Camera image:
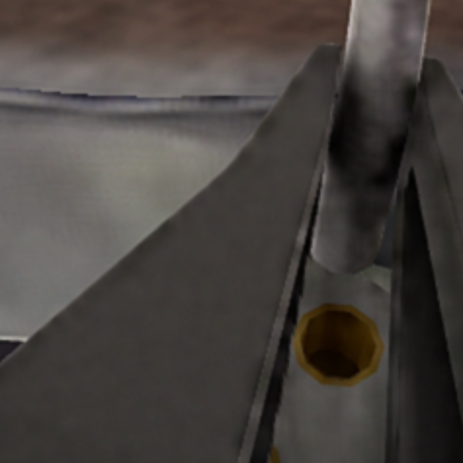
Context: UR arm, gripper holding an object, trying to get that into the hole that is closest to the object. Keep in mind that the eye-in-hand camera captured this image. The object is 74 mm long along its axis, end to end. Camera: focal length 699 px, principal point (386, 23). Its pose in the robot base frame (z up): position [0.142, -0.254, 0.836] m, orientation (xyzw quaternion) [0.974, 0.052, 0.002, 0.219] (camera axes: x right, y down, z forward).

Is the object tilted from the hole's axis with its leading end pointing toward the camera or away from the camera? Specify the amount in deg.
0°

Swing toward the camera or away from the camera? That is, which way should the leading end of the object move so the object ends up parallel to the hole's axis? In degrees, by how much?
0°

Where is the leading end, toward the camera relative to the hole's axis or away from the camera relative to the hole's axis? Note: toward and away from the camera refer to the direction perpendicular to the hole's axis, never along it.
Away

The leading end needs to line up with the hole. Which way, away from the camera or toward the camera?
Toward

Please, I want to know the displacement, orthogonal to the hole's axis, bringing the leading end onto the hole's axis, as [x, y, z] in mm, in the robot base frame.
[1.9, -1.8, 7.7]

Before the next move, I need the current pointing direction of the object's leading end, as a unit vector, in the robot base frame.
[-0.06, -0.98, -0.20]

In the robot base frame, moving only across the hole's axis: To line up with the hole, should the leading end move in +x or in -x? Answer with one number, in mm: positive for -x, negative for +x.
-1.9

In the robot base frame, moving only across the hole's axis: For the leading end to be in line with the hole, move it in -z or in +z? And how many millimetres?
7.7 mm +z

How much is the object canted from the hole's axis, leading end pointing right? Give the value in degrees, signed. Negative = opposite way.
0
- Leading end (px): (343, 246)
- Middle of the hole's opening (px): (338, 343)
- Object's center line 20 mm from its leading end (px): (359, 165)
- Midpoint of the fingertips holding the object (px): (373, 81)
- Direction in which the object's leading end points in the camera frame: [-0.16, 0.79, 0.60]
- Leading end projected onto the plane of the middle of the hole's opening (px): (331, 298)
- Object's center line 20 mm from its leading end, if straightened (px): (360, 165)
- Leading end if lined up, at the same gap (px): (350, 292)
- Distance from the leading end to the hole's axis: 8.1 mm
